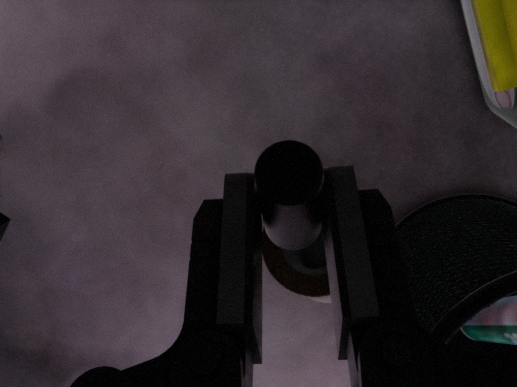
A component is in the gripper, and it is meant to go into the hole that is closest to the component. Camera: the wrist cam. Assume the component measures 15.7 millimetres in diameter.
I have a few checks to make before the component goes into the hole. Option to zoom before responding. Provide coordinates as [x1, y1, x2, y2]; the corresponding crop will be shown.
[200, 110, 400, 310]
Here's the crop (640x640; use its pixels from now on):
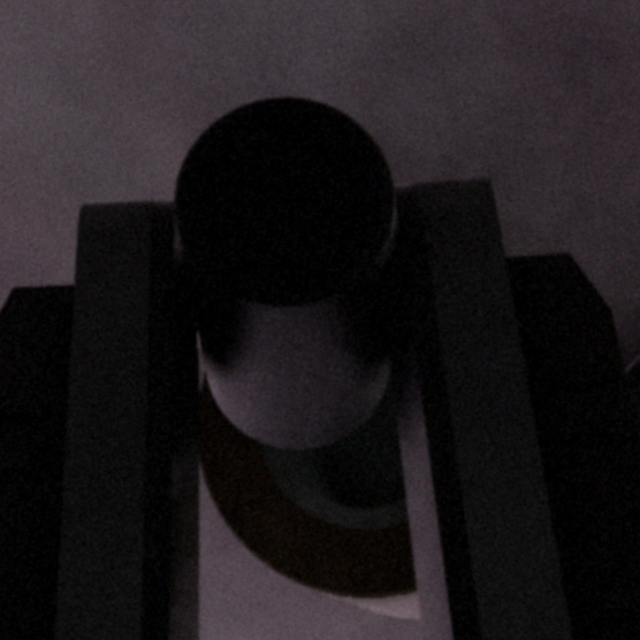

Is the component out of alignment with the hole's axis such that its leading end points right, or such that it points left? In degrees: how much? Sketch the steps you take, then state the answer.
Leading end at [297, 359]
30 mm back along its center line: [288, 258]
If it were straight, that would be at [217, 275]
The difference has a component of 70.6 px right
At about 14.32 px/mm, that's 70.6 / 14.32 = 4.9 mm
Its tail end leans asin(4.9 / 30) = 9° that way, so its leading end points left
Answer: Left, 9°

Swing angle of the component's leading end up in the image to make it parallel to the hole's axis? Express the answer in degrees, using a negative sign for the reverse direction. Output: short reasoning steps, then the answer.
Leading end at [297, 359]
30 mm back along its center line: [288, 258]
If it were straight, that would be at [217, 275]
The difference has a component of 14.3 px up in the image
At about 14.09 px/mm, that's 14.3 / 14.09 = 1.0 mm
Its tail end leans asin(1.0 / 30) = 2° that way, so its leading end points down in the image
Answer: +2

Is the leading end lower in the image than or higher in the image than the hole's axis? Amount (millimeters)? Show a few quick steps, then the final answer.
Leading end at [297, 359], hole at [365, 419]
Gap along the axis ≈ 21.4 mm
Pushed straight in, it lands at [337, 401]
Its miss has a component of 18.3 px up in the image
Scale that way ≈ 10.17 px/mm
Offset = 18.3 / 10.17 = 1.8 mm
Answer: Higher, 1.8 mm
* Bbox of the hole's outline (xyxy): [278, 332, 454, 507]
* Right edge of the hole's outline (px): [454, 415]
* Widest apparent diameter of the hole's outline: 178 px
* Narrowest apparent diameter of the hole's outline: 174 px
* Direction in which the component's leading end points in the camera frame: [0.08, 0.28, 0.96]
